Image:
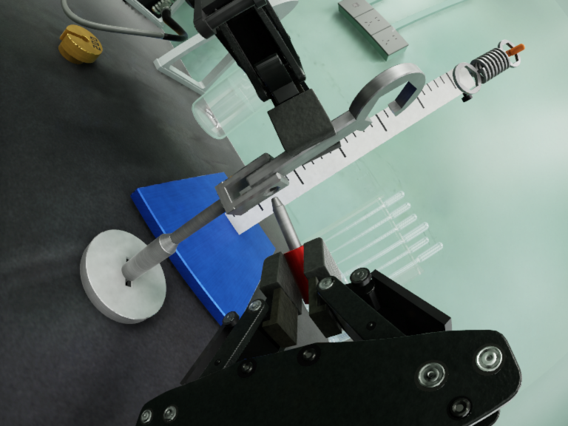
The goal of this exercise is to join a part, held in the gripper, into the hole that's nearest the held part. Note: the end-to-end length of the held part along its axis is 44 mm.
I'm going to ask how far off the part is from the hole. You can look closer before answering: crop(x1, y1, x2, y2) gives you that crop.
crop(230, 150, 340, 260)
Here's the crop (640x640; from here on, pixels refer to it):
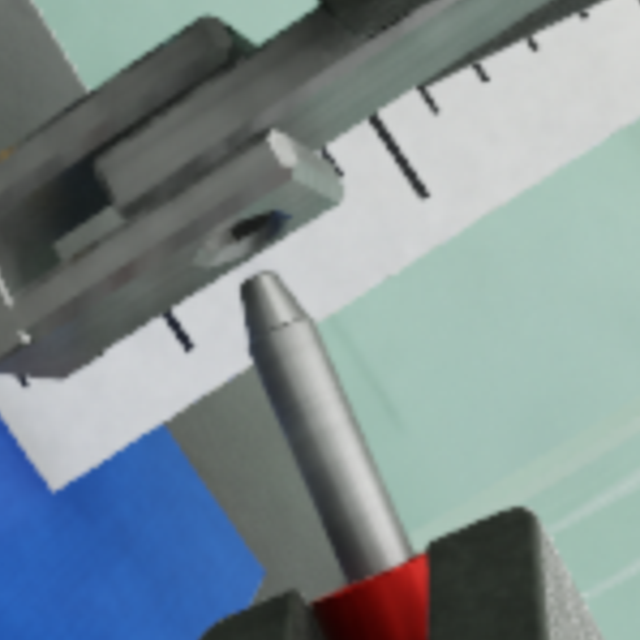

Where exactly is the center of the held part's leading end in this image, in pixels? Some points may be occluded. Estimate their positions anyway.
(256, 276)

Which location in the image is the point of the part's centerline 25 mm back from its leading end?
(401, 615)

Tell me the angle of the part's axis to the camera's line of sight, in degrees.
79.0°

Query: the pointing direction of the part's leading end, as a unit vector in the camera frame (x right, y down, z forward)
[-0.39, -0.91, 0.12]

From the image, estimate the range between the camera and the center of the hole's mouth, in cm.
10.0 cm

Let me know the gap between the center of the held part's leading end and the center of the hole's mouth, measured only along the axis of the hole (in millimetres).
2.2 mm

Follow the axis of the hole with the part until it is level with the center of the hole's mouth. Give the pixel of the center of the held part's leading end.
(242, 249)

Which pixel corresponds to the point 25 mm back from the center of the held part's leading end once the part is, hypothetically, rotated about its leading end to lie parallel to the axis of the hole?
(427, 603)

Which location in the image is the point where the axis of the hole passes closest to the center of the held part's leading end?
(255, 265)

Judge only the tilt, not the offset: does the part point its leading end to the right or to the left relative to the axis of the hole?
right

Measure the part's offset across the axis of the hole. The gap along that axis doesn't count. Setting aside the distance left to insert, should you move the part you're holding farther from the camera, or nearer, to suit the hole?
Nearer

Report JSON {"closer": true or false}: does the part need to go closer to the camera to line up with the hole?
{"closer": true}

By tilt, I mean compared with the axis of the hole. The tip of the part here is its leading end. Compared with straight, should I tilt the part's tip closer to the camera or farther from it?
Farther from the camera.

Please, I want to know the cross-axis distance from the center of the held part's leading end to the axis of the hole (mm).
2.5 mm
